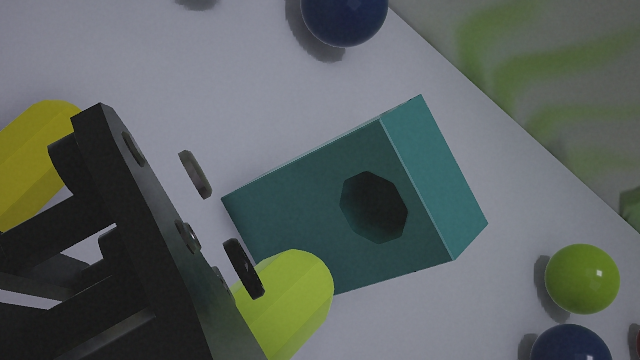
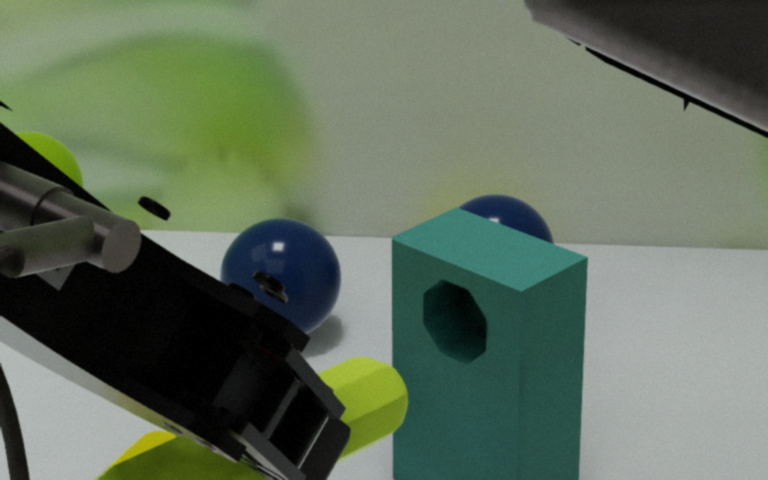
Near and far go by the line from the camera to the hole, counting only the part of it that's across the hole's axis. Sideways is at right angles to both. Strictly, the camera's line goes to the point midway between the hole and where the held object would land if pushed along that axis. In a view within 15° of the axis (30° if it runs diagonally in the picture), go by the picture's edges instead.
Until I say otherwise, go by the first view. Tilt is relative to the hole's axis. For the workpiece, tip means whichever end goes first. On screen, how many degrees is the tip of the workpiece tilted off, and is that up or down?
3°, up
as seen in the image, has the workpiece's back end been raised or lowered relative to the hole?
it's been lowered.
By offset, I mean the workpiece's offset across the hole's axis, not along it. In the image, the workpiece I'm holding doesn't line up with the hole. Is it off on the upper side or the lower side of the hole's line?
lower
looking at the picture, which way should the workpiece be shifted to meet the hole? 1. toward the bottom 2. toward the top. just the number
2
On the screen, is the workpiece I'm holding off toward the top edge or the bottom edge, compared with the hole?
bottom
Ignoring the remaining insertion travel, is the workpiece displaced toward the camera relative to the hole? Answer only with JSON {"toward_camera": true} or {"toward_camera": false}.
{"toward_camera": false}
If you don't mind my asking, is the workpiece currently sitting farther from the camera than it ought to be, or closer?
farther
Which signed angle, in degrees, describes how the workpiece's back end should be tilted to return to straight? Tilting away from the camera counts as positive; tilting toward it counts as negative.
+3°
